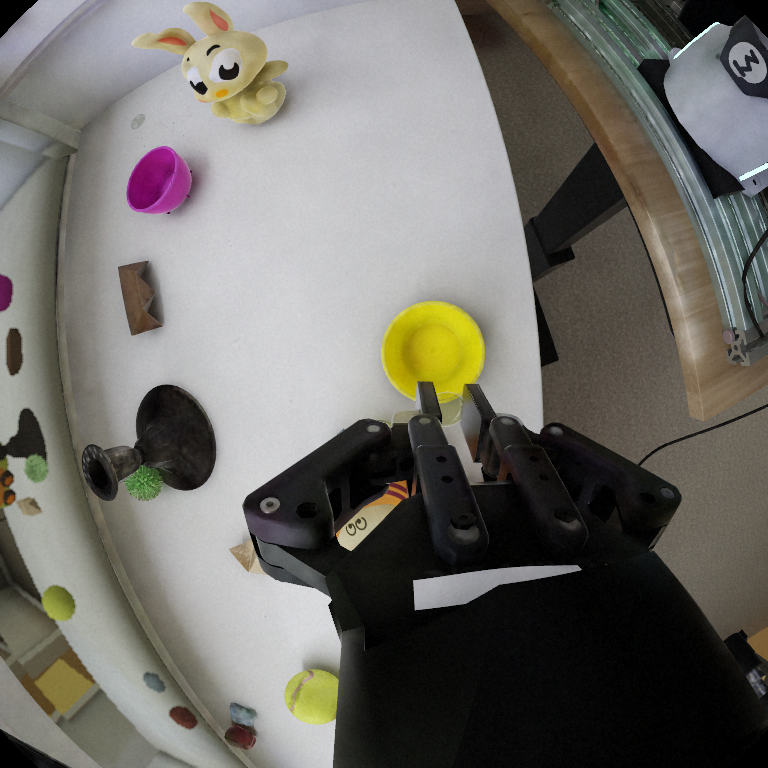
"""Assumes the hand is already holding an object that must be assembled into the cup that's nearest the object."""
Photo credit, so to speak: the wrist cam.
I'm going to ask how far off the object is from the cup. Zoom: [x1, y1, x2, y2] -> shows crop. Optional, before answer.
[300, 230, 570, 500]
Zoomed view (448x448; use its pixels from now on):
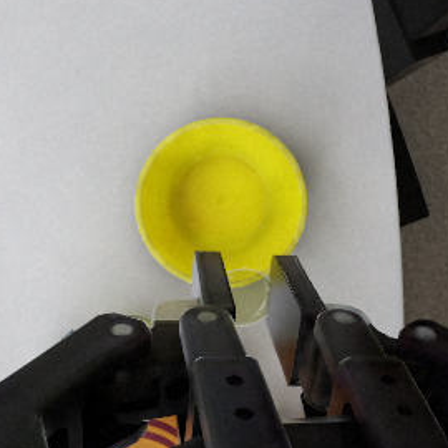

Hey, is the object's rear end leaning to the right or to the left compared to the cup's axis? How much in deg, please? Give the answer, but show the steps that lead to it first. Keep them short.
Leading end at (240, 293)
10 mm back along its center line: (244, 313)
If it were straight, that would be at (241, 300)
The difference has a component of 3.8 px to the right
At about 3.54 px/mm, that's 3.8 / 3.54 = 1.1 mm
Its rear end leans asin(1.1 / 10) = 6° that way, so its leading end points to the left
Answer: Right, 6°

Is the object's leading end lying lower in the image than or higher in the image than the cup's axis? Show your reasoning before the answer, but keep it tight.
Leading end at (240, 293), cup at (220, 203)
Gap along the axis ≈ 26.8 mm
Pushed straight in, it lands at (237, 278)
Its miss has a component of 74.4 px toward the bottom of the picture
Scale that way ≈ 2.95 px/mm
Offset = 74.4 / 2.95 = 25.2 mm
Answer: Lower

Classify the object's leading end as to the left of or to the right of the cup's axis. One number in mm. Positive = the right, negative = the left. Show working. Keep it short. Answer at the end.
Leading end at (240, 293), cup at (220, 203)
Gap along the axis ≈ 26.8 mm
Pushed straight in, it lands at (237, 278)
Its miss has a component of 17.9 px to the right
Scale that way ≈ 2.95 px/mm
Offset = 17.9 / 2.95 = 6.1 mm
Answer: 6.1

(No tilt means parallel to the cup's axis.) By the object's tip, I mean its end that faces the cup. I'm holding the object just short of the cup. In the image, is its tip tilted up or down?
Up

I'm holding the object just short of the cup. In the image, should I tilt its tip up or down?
Down
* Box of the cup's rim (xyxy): [140, 123, 301, 283]
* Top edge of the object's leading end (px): (243, 265)
